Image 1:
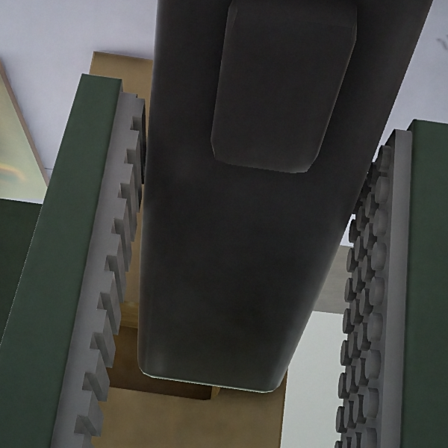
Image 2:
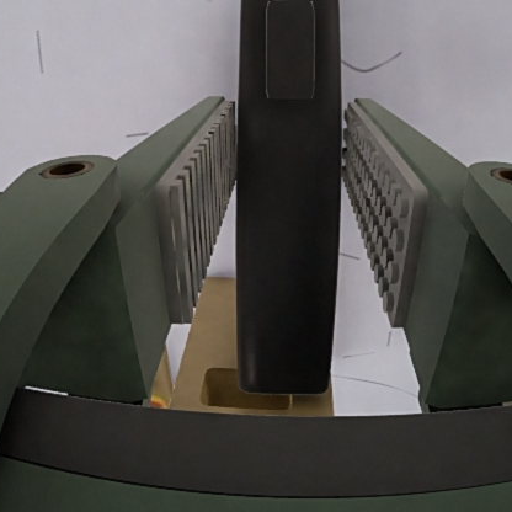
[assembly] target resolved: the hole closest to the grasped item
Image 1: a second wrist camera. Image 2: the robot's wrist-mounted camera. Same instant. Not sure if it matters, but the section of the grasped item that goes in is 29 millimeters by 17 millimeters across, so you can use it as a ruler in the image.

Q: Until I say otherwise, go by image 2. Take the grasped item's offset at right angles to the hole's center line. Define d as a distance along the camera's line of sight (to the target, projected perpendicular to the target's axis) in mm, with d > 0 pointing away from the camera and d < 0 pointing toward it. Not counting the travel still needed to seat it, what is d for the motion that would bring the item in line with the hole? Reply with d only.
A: -1
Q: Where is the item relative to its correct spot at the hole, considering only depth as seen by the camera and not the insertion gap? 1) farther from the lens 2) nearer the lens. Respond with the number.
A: 1
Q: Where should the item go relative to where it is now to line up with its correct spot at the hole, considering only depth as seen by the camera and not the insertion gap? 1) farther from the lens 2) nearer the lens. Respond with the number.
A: 2
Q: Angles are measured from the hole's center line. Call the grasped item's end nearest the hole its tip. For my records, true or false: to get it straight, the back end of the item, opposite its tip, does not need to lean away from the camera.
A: True
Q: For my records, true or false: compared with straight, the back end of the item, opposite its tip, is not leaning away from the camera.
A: False
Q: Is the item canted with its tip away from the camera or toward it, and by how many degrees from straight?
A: Tip toward the camera, 12.0°
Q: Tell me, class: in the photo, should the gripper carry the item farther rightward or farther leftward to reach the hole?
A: It should carry it farther leftward.
